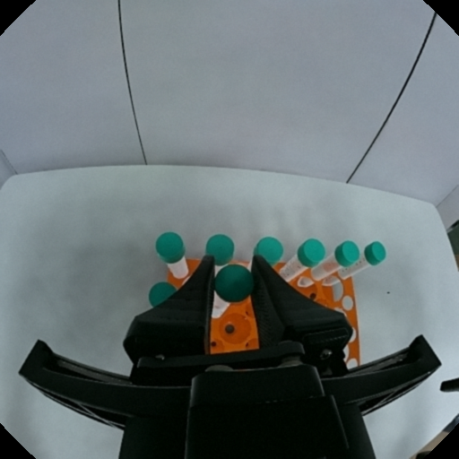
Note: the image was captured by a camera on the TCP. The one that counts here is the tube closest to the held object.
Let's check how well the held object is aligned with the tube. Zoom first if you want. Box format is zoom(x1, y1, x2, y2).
zoom(190, 230, 290, 330)
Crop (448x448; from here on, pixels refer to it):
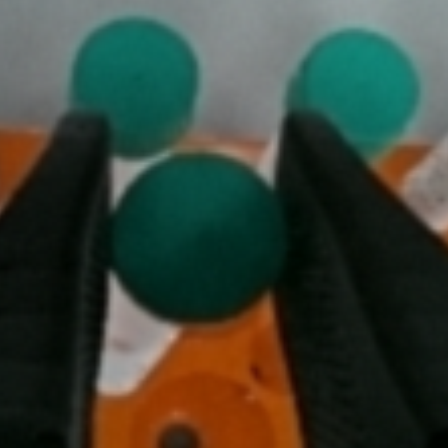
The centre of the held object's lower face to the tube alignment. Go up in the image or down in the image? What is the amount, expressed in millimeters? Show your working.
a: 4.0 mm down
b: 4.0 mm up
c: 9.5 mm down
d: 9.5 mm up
Bottom at [194, 242], tube at [129, 301]
Gap along the axis ≈ 21.2 mm
Pushed straight on, it lands at [178, 274]
Its miss has a component of 27.3 px up in the image
Scale that way ≈ 6.77 px/mm
Offset = 27.3 / 6.77 = 4.0 mm
Answer: a
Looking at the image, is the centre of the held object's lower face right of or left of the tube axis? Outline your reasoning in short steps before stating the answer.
Bottom at [194, 242], tube at [129, 301]
Gap along the axis ≈ 21.2 mm
Pushed straight on, it lands at [178, 274]
Its miss has a component of 48.0 px right
Scale that way ≈ 6.97 px/mm
Offset = 48.0 / 6.97 = 6.9 mm
Answer: Right
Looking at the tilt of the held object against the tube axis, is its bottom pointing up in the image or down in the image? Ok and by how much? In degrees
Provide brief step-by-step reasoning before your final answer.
Bottom at [194, 242]
10 mm back along its center line: [199, 237]
If it were straight, that would be at [205, 222]
The difference has a component of 14.7 px down in the image
At about 8.56 px/mm, that's 14.7 / 8.56 = 1.7 mm
Its back end leans asin(1.7 / 10) = 10° that way, so its bottom points up in the image
Answer: 10° up
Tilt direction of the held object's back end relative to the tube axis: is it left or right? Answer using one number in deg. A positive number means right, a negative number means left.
-4
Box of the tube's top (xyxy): [71, 246, 186, 358]
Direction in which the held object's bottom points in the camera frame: [-0.03, 0.31, 0.95]
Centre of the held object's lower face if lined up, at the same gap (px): [138, 273]
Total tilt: 11°
